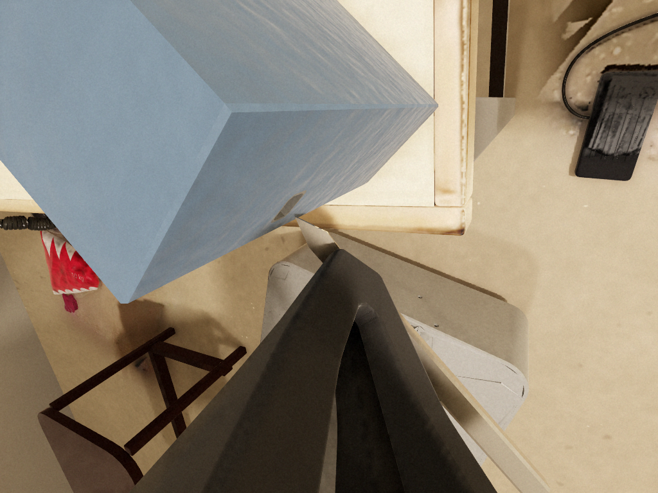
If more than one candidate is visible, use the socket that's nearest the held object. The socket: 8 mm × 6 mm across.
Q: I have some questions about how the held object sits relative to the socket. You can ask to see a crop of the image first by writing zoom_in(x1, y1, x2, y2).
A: zoom_in(260, 180, 360, 280)
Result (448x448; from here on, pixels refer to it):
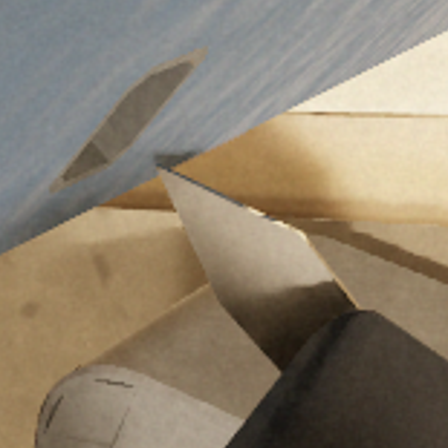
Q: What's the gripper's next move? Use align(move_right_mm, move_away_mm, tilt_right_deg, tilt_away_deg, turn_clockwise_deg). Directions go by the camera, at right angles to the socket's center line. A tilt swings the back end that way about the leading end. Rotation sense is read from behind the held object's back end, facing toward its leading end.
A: align(0.4, -7.9, 1, -10, -19)
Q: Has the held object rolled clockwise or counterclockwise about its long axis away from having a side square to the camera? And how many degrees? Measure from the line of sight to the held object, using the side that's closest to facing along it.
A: counterclockwise, 15.7 degrees
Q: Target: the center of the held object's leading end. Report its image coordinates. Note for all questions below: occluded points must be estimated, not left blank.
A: (158, 163)
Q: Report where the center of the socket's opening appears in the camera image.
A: (128, 120)
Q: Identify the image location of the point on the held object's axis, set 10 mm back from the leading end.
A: (279, 300)
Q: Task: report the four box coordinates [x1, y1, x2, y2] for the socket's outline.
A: [52, 53, 204, 187]
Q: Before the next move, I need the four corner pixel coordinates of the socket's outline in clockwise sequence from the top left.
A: (138, 80), (204, 53), (119, 156), (52, 187)
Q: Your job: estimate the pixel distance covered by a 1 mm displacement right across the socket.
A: 20.2
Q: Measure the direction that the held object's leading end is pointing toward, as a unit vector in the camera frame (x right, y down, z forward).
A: [-0.66, -0.75, -0.10]
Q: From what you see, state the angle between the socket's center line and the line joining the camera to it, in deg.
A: 76.9 degrees
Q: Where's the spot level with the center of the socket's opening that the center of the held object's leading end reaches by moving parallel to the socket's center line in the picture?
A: (145, 149)
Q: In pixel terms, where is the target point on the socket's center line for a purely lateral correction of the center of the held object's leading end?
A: (142, 135)
